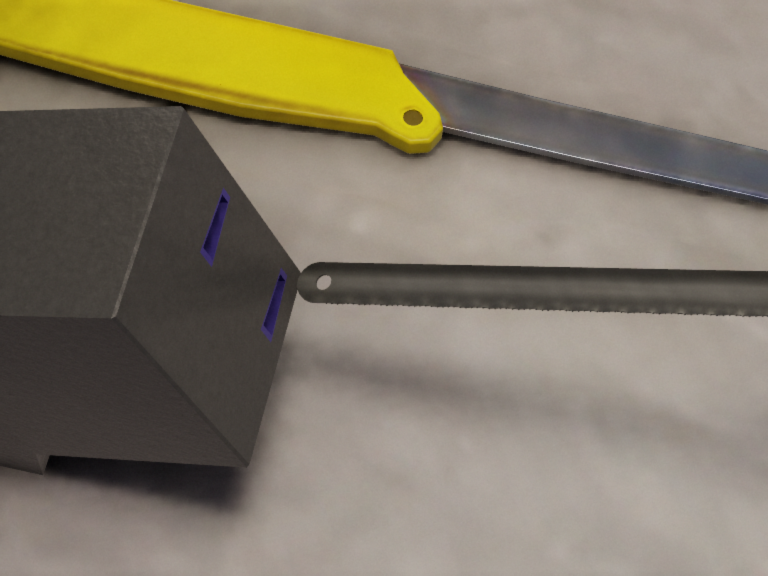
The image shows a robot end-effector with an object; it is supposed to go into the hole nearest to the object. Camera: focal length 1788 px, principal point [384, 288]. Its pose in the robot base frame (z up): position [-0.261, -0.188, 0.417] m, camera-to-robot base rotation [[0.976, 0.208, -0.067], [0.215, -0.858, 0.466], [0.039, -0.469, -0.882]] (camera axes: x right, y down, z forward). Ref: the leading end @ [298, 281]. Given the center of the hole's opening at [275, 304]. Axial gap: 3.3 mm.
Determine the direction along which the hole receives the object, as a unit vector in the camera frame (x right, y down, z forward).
[-0.92, -0.02, 0.39]
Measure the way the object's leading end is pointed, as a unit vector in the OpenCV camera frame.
[-0.92, -0.02, 0.40]
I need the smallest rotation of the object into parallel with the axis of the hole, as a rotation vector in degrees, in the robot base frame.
[0, 0, 1]
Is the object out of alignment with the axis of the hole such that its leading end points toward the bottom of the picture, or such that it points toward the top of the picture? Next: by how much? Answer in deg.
0°
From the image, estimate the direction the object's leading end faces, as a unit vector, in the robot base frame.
[-0.93, 0.01, -0.38]
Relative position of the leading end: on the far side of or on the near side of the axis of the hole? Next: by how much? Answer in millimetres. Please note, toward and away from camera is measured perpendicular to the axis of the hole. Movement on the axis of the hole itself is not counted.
far side, 4.8 mm
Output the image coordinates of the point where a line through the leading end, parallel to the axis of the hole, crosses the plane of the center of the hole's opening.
[285, 281]
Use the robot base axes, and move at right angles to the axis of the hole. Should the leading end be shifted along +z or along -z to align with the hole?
+z
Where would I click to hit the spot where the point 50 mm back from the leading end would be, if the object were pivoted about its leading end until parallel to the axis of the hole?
[497, 285]
